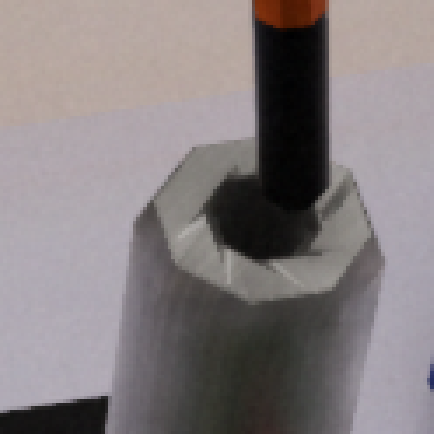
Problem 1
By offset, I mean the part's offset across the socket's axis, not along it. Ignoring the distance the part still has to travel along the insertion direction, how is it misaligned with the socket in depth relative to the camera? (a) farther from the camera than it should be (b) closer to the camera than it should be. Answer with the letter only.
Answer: a
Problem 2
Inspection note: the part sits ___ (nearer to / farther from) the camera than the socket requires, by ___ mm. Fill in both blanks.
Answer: Farther from, 0.9 mm
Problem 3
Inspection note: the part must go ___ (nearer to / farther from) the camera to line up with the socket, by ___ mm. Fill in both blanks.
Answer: Nearer to, 0.9 mm
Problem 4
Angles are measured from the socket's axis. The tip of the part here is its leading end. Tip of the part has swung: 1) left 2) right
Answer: 2
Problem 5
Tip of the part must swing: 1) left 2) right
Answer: 1
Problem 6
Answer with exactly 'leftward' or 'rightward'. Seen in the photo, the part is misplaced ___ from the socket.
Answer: rightward
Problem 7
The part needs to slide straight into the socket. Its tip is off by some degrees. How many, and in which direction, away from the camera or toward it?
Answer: 2 degrees, toward the camera.
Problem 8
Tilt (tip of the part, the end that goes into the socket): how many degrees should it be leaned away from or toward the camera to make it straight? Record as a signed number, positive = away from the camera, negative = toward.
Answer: 2°
